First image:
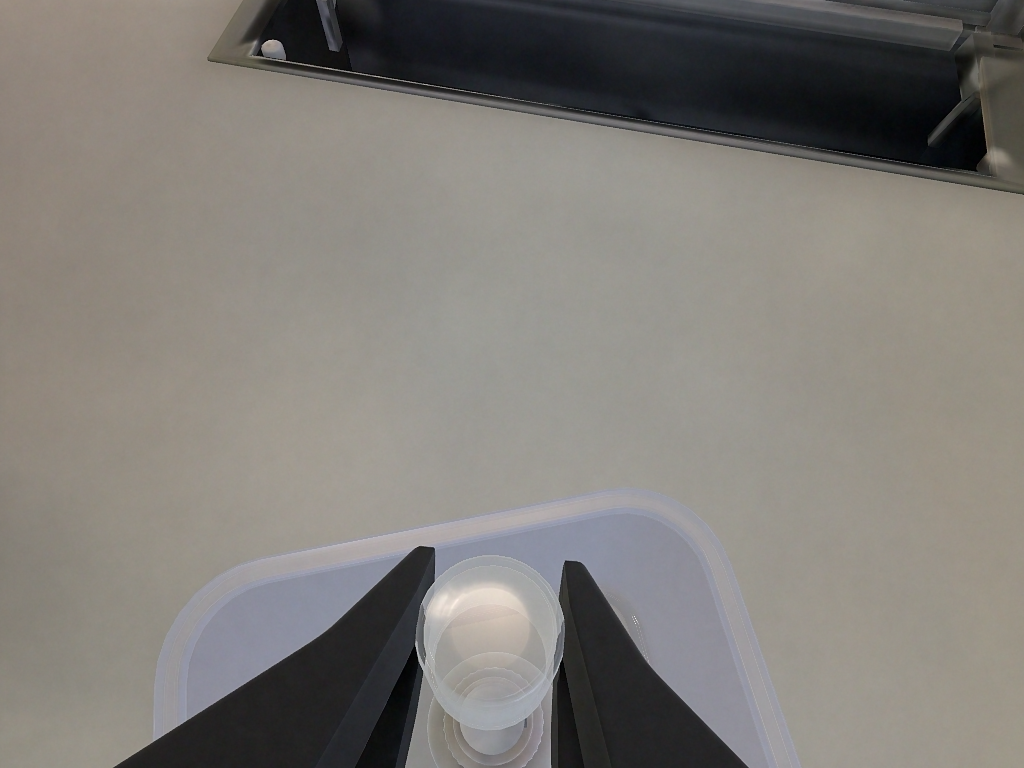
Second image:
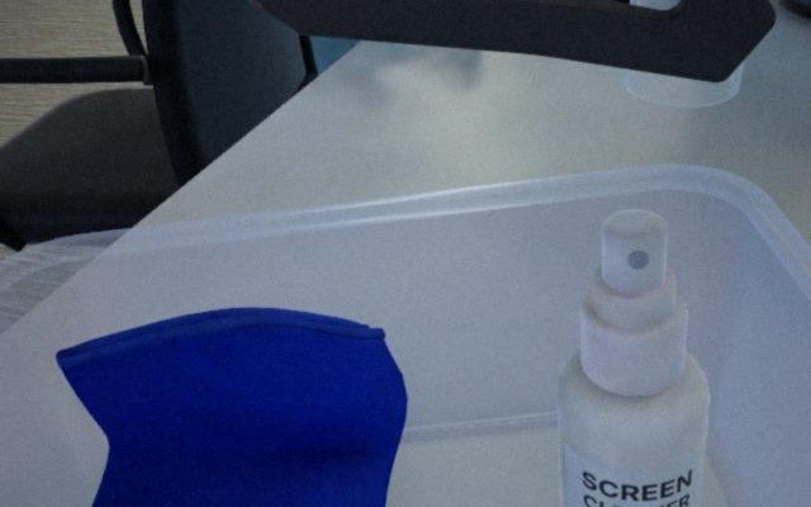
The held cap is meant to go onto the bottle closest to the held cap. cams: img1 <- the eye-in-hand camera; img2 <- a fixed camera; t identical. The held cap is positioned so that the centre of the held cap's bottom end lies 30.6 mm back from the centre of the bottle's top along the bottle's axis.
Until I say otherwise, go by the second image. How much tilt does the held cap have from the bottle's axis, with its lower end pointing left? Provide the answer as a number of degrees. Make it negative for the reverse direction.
4

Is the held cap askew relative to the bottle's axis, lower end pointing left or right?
left

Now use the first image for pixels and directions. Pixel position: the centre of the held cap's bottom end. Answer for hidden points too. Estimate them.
(490, 661)

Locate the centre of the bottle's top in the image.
(492, 717)

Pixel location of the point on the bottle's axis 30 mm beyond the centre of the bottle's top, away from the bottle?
(489, 711)

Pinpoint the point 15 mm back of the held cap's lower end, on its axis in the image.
(490, 643)

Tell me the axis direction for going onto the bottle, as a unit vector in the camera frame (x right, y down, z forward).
[-0.01, 0.46, 0.89]

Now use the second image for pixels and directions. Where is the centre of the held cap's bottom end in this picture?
(680, 86)

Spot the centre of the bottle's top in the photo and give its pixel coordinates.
(634, 222)

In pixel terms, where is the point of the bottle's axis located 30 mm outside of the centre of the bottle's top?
(637, 90)

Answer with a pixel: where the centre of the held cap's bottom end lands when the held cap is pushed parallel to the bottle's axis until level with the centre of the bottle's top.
(673, 222)

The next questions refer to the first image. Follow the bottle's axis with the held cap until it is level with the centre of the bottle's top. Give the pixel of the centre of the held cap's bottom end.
(492, 676)
